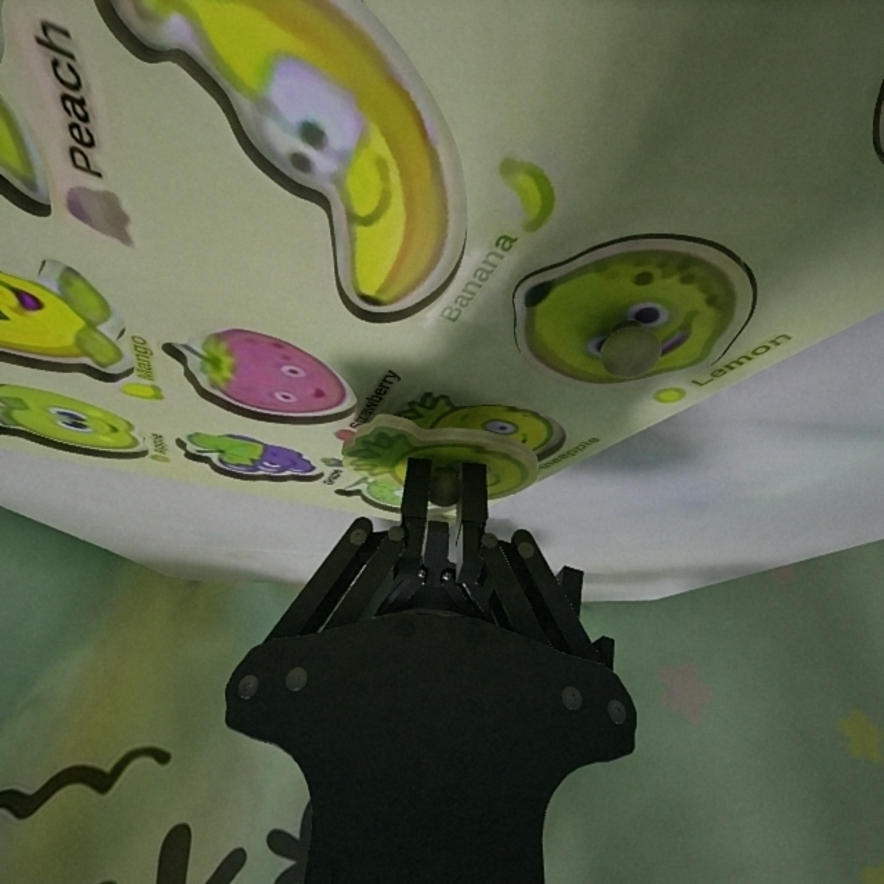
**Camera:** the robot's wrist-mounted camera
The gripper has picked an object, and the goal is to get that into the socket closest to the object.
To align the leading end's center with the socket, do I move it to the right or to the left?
right
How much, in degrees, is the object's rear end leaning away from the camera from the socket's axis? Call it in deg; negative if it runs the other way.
-1
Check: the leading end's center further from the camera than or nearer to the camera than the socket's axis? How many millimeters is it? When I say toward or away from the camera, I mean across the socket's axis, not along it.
8.4 mm nearer
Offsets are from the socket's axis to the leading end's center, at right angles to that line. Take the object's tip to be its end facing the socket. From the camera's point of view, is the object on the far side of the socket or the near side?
The near side
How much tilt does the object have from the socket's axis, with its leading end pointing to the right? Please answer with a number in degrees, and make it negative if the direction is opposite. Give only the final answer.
1
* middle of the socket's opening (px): [475, 437]
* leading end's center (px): [441, 459]
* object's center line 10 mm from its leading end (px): [439, 487]
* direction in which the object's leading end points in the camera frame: [0.06, -0.89, 0.46]
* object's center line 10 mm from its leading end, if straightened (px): [439, 488]
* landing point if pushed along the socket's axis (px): [443, 425]
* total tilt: 1°
